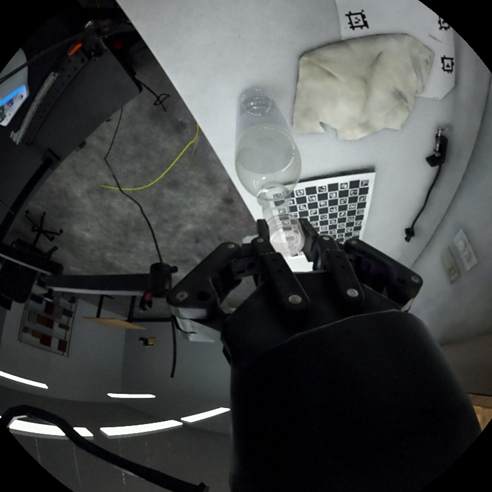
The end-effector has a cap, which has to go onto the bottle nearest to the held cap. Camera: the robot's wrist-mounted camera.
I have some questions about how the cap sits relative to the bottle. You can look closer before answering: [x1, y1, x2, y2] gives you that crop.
[220, 160, 330, 270]
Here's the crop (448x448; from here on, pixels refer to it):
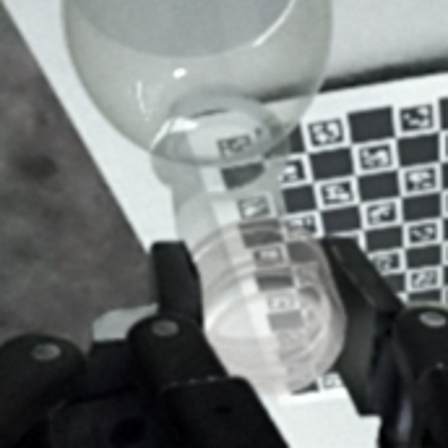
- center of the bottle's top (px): (221, 159)
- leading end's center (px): (253, 280)
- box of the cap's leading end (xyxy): [178, 216, 327, 338]
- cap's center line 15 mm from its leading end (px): (266, 329)
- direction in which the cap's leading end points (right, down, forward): [-0.02, -0.67, 0.74]
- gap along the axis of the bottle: 29.6 mm
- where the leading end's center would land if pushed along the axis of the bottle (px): (236, 175)
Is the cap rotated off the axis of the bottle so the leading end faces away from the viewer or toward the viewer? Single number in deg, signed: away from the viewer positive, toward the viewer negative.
15
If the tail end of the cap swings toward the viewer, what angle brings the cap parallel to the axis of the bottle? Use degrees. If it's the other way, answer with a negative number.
-15
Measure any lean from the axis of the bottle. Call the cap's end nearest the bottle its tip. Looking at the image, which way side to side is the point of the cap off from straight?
Left
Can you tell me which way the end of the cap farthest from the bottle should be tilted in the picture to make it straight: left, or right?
Left
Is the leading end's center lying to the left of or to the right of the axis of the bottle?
right
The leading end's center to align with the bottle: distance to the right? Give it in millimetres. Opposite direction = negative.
-2.9
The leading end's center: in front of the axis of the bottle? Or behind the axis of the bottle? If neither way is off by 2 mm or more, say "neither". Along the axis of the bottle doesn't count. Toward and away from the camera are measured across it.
behind
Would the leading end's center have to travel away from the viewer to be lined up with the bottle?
no
